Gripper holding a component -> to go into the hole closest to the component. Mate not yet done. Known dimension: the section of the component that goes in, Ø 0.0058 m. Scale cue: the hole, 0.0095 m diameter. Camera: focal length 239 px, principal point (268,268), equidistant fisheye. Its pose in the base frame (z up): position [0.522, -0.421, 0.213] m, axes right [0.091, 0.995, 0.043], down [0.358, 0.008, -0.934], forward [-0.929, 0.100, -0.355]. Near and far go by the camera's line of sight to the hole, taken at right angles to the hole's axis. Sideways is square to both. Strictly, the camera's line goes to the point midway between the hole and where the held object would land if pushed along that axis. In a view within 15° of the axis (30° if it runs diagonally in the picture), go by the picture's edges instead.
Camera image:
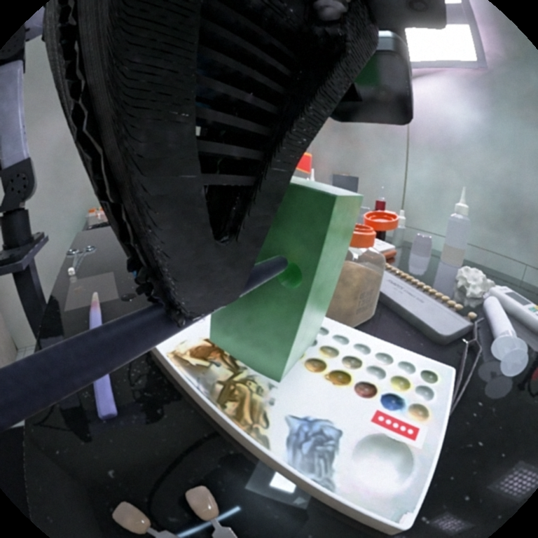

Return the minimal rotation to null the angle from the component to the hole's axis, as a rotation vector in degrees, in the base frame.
[-1, -1, 4]
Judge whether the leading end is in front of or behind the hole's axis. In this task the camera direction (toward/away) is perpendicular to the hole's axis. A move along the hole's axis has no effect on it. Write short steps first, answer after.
Leading end at (283,261), hole at (289,274)
Gap along the axis ≈ 3.6 mm
Pushed straight in, it lands at (289,258)
Its miss has a component of 8.2 px toward the viewer
Scale that way ≈ 2.6 px/mm
Offset = 8.2 / 2.6 = 3.2 mm
Answer: In front
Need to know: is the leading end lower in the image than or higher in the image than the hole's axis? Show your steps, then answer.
Leading end at (283,261), hole at (289,274)
Gap along the axis ≈ 3.6 mm
Pushed straight in, it lands at (289,258)
Its miss has a component of 13.9 px toward the top of the picture
Scale that way ≈ 3.09 px/mm
Offset = 13.9 / 3.09 = 4.5 mm
Answer: Higher
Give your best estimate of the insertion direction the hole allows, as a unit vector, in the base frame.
[-0.79, 0.61, 0.00]
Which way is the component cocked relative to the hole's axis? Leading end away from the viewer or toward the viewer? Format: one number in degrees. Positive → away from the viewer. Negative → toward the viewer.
-4
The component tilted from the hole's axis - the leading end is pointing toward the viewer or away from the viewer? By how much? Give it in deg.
Toward, 4°
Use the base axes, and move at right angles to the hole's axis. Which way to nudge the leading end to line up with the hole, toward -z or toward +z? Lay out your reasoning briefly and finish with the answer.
Move toward the bottom of the picture ≈ 4.5 mm, along [0.39, 0.50, -0.77]
Move away from the viewer ≈ 3.2 mm, along [-0.48, -0.61, -0.63]
z: 4.5 × -0.77 + 3.2 × -0.63 = -5.5 mm
Answer: -z
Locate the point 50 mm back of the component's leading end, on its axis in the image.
(126,338)
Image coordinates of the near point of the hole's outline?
(300,268)
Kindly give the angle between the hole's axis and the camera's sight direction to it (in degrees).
34°
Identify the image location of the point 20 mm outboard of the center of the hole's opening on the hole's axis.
(252,297)
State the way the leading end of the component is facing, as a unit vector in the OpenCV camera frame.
[0.59, -0.29, 0.75]
